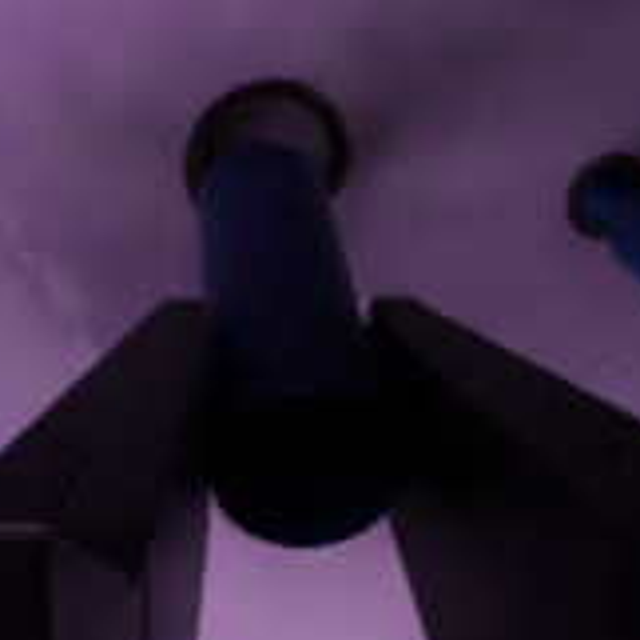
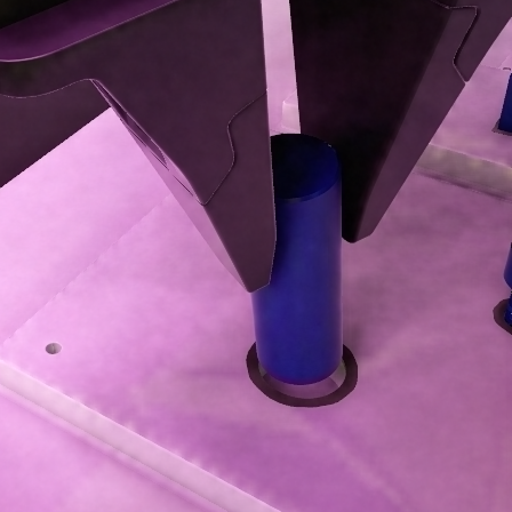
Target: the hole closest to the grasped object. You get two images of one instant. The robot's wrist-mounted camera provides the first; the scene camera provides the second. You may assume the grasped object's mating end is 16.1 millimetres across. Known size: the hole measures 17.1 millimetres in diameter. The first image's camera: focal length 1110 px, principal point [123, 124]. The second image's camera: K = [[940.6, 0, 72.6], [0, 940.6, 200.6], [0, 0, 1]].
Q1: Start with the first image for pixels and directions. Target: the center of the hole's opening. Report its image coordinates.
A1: [266, 161]
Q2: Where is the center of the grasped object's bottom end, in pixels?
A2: [261, 199]
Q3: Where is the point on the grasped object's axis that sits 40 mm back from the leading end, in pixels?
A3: [296, 406]
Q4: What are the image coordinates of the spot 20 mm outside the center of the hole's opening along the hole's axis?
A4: [312, 224]
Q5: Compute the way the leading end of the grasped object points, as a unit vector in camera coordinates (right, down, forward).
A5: [0.03, -0.40, 0.91]
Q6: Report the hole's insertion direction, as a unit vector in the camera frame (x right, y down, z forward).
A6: [-0.14, -0.32, 0.94]
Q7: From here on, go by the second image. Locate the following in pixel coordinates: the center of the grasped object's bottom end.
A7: [299, 351]
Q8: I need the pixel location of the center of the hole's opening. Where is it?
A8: [301, 366]
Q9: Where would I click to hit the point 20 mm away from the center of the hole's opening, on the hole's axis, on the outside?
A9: [309, 290]
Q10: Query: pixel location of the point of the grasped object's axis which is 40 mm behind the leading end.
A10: [291, 206]
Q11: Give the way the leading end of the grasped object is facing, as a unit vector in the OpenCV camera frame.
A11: [0.20, 0.70, 0.68]
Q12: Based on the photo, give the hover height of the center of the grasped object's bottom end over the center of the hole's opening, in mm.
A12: 7.1 mm
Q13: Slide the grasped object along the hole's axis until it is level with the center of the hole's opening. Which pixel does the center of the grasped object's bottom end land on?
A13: [296, 377]
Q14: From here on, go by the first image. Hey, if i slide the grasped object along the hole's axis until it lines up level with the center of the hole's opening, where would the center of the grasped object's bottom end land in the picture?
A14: [247, 178]
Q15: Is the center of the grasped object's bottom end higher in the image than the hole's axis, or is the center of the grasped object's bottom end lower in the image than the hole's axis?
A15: Lower
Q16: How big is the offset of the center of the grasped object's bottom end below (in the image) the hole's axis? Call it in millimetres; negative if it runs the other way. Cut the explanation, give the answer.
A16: +2.2
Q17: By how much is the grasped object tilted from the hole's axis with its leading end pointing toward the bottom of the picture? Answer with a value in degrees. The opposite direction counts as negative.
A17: -5
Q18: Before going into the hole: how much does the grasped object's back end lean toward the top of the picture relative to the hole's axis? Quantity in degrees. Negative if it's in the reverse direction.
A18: -5
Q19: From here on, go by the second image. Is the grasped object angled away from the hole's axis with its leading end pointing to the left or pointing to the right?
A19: Right
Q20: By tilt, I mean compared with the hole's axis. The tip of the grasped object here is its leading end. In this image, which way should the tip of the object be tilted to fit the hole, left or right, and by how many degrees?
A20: Left, 5 degrees
